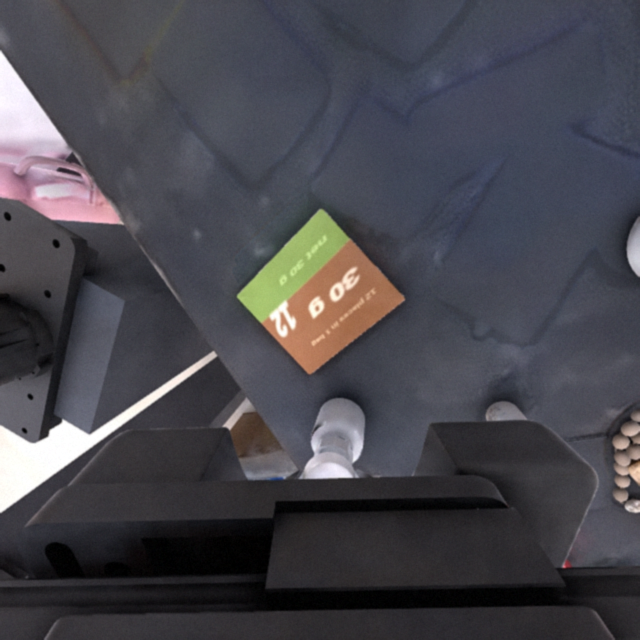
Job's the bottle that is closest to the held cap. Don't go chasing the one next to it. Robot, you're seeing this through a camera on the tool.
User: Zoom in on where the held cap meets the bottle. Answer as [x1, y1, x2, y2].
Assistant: [290, 430, 390, 530]
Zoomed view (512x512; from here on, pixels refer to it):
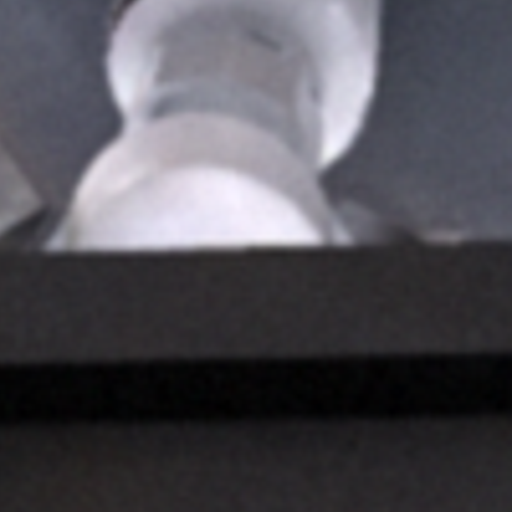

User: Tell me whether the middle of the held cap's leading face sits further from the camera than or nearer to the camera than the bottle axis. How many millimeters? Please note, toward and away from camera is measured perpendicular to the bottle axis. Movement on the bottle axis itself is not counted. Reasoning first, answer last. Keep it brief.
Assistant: Leading end at [199, 236], bottle at [218, 158]
Gap along the axis ≈ 11.6 mm
Pushed straight on, it lands at [215, 153]
Its miss has a component of 3.4 px nearer to the camera
Scale that way ≈ 7.52 px/mm
Offset = 3.4 / 7.52 = 0.5 mm
Final answer: 0.5 mm nearer

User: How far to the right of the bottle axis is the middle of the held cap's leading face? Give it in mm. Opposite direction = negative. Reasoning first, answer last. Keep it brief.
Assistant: Leading end at [199, 236], bottle at [218, 158]
Gap along the axis ≈ 11.6 mm
Pushed straight on, it lands at [215, 153]
Its miss has a component of 3.8 px to the left
Scale that way ≈ 9.27 px/mm
Offset = 3.8 / 9.27 = 0.4 mm
Final answer: -0.4

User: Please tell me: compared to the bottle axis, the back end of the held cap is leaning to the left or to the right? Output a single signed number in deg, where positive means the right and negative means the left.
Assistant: +7

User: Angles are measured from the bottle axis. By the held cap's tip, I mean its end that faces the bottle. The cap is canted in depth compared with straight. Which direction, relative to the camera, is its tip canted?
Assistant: Away from the camera

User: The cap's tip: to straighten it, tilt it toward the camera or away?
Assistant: Toward, by 14°.
